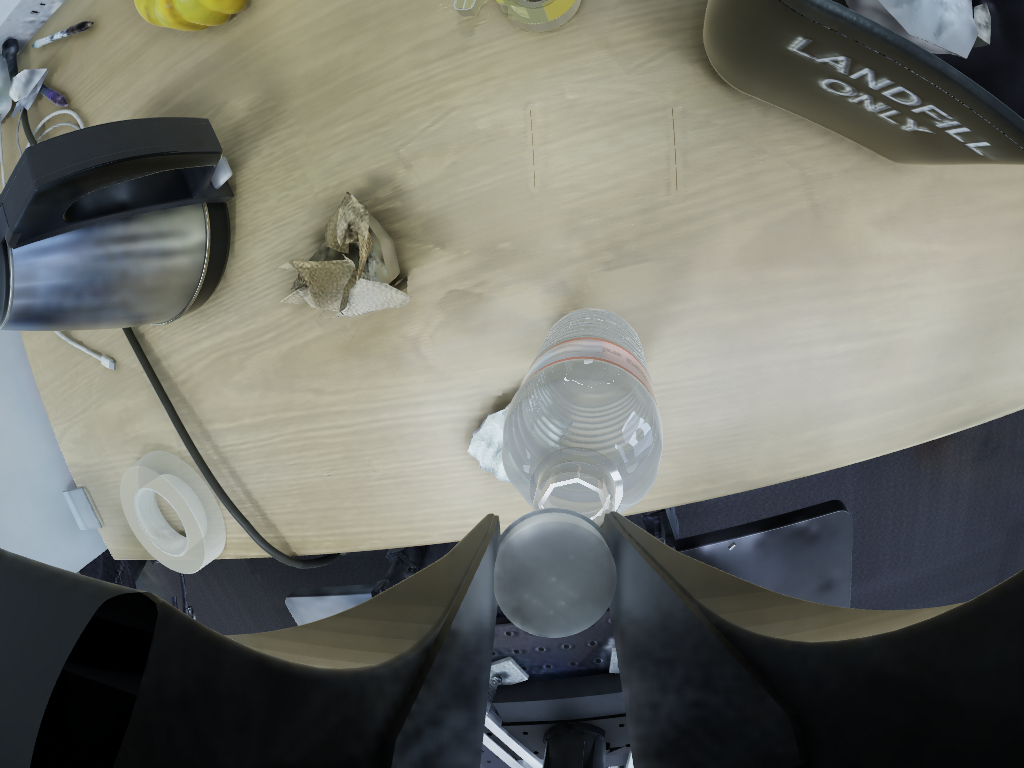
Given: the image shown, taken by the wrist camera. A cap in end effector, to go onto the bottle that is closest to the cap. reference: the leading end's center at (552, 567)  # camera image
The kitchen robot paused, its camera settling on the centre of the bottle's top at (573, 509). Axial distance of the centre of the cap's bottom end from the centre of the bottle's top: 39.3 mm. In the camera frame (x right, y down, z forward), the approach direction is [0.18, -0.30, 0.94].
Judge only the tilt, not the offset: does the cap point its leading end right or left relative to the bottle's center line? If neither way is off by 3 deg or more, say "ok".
left
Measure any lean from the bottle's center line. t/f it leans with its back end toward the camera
true
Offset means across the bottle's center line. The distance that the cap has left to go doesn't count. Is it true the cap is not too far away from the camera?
Yes
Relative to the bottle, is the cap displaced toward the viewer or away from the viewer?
Toward the viewer
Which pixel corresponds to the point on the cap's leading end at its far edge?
(545, 623)
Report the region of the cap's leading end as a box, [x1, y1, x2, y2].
[491, 507, 614, 623]
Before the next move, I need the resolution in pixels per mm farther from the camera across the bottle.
2.8
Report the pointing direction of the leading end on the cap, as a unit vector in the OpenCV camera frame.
[0.03, 0.07, 1.00]
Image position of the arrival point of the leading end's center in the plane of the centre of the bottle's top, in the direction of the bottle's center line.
(567, 486)
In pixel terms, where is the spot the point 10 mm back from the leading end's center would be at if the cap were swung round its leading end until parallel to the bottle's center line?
(547, 594)
